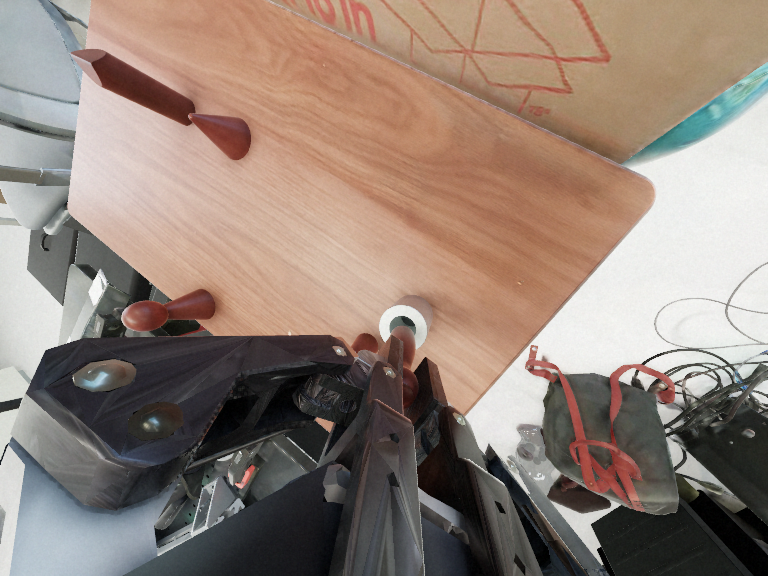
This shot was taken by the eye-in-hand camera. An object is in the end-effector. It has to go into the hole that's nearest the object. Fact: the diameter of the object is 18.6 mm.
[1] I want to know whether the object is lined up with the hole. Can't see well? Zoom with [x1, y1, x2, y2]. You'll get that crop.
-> [360, 280, 460, 380]
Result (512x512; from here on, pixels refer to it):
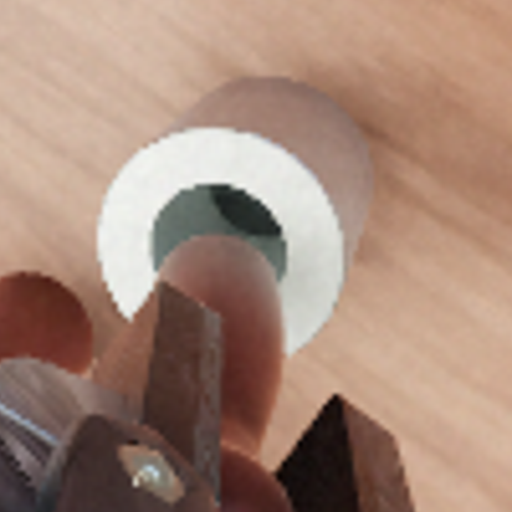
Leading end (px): (216, 291)
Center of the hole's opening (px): (217, 251)
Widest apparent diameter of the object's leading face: 125 px
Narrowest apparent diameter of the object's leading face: 117 px
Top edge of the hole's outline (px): (218, 182)
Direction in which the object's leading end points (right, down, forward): [0.10, -0.15, 0.98]
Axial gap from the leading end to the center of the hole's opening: 3 mm
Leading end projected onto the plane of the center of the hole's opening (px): (220, 285)
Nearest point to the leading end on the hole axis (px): (213, 257)
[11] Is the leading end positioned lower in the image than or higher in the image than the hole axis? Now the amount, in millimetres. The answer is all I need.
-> 5 mm lower
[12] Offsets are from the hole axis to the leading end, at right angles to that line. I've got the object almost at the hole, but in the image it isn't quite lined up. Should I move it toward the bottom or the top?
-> top
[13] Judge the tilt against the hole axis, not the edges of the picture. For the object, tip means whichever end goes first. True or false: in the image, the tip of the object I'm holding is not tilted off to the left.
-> False
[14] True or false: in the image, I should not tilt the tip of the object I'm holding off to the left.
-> True
